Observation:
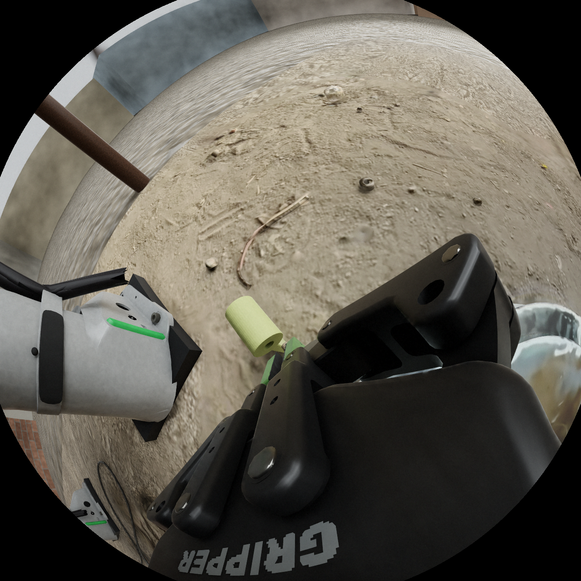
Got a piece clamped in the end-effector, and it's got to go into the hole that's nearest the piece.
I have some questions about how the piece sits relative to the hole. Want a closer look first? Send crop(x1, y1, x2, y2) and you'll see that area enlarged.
crop(230, 300, 330, 400)
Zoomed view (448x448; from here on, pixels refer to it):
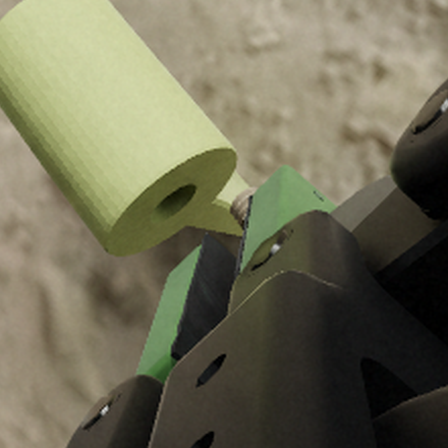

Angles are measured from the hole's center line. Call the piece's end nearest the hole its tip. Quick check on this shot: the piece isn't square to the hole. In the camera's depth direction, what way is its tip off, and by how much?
Away from the camera, 11°

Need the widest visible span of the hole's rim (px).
58

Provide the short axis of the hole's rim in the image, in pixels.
19

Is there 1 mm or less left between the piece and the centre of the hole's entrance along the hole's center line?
No

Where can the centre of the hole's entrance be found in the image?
x=173, y=203

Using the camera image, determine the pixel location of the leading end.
x=245, y=198

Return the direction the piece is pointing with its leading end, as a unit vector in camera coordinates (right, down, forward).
[-0.54, -0.58, 0.61]

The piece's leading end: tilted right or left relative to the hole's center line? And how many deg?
4 deg right

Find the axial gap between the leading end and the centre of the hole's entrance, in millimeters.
7.4

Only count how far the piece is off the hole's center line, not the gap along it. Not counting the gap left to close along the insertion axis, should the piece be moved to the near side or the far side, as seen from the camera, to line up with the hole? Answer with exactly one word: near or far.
far

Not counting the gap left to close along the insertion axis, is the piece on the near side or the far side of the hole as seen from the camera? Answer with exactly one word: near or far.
near

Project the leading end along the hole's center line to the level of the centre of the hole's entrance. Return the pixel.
x=213, y=161
